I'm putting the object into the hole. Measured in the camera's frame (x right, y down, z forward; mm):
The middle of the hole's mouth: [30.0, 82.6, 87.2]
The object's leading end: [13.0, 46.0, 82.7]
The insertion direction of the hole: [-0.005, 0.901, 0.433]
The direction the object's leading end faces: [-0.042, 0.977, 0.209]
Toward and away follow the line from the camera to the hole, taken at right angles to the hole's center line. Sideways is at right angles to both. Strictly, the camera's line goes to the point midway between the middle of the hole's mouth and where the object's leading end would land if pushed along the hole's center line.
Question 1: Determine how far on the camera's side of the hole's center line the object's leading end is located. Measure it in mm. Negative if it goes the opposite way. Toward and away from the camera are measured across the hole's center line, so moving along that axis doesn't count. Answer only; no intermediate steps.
-4
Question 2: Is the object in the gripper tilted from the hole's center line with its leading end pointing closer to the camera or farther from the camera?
Closer
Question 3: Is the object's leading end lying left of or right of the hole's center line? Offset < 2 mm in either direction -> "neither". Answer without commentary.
Left
